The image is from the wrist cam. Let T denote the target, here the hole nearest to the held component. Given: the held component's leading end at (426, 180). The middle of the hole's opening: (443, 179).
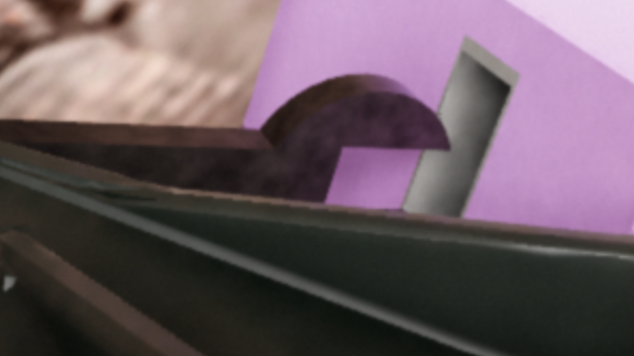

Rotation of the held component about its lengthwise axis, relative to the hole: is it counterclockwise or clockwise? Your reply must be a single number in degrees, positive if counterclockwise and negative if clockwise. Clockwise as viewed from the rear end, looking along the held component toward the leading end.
0
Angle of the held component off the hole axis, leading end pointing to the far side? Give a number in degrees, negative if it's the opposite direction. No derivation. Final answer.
-4
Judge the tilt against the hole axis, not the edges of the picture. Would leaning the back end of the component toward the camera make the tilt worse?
No
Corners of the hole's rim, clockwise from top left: (462, 50), (511, 86), (424, 305), (384, 260)
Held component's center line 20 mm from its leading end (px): (263, 178)
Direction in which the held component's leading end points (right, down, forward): [0.89, 0.06, 0.45]
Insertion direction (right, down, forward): [0.86, 0.06, 0.51]
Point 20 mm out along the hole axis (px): (289, 179)
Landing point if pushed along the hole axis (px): (443, 180)
